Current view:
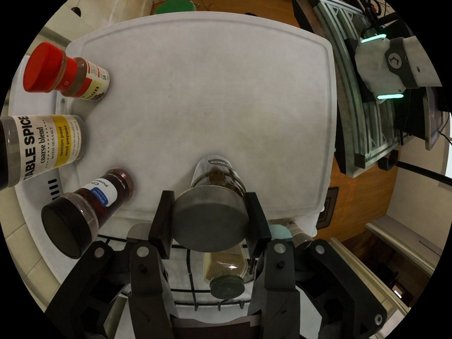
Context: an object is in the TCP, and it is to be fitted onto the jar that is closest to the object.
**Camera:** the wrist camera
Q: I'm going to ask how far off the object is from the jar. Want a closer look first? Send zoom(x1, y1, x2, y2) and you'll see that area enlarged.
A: zoom(130, 130, 290, 290)
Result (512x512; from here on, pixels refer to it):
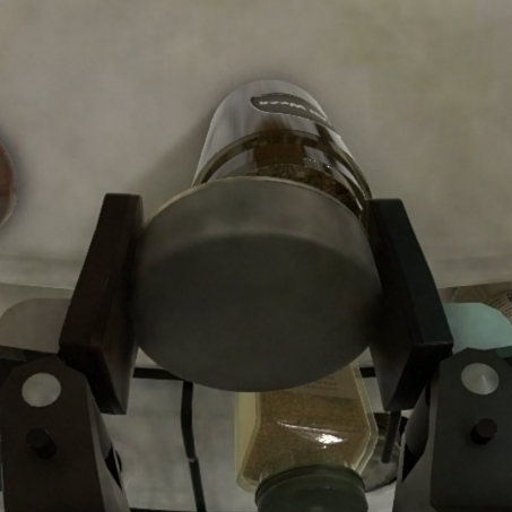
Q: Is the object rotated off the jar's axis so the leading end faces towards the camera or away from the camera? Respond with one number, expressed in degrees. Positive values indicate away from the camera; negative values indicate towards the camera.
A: -16
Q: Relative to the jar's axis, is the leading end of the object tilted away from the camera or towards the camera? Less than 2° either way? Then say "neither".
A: towards
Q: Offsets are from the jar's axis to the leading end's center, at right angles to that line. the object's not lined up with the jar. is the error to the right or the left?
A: to the left
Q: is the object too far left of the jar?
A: yes
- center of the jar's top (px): (284, 246)
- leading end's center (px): (253, 272)
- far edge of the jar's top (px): (290, 323)
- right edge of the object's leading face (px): (372, 262)
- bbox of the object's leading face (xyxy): [133, 174, 372, 343]
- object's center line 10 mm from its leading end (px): (254, 313)
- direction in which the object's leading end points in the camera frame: [-0.10, -0.49, 0.86]
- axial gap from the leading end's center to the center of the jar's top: 10 mm
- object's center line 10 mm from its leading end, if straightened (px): (254, 301)
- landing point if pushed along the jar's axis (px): (252, 248)
